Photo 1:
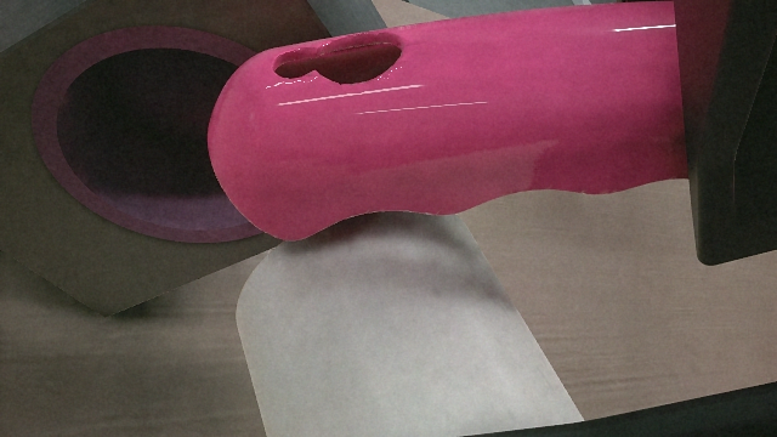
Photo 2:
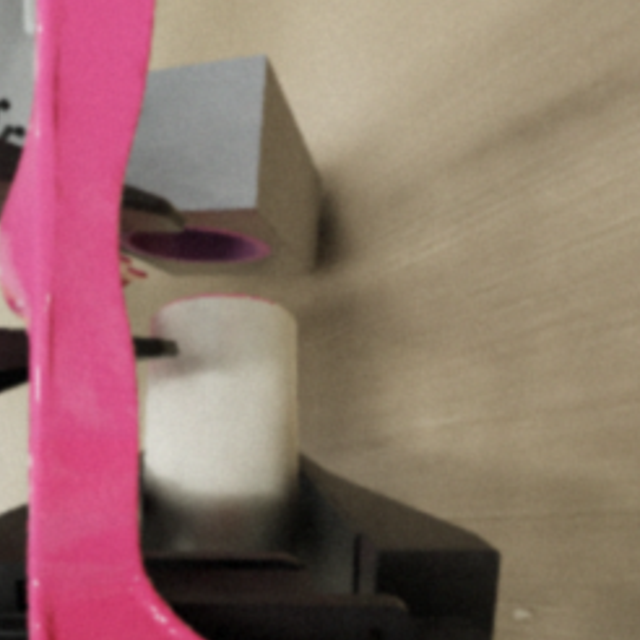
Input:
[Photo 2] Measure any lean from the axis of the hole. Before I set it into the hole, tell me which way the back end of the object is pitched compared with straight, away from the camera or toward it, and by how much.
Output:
Toward the camera by 17°

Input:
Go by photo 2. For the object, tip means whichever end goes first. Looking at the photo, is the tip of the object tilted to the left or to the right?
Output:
To the left.

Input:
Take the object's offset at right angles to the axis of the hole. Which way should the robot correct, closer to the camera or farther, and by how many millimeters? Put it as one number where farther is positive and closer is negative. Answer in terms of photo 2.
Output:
+31.0 mm

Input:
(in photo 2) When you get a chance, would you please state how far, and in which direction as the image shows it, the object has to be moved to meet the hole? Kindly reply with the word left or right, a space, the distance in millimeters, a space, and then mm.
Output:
left 11.1 mm
